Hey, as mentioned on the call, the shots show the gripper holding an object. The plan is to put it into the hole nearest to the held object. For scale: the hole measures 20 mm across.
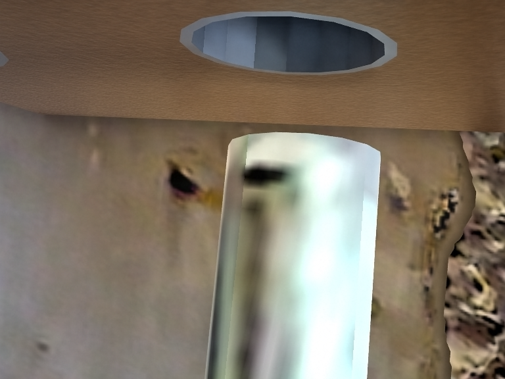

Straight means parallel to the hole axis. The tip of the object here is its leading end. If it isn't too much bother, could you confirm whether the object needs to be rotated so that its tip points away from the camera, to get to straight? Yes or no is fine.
No

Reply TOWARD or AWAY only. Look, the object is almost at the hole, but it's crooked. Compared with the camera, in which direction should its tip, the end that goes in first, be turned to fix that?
TOWARD

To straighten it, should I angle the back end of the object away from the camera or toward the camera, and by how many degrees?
Away from the camera, 6 degrees

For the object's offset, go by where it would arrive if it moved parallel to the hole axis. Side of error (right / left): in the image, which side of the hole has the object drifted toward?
Right

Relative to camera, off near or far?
Far
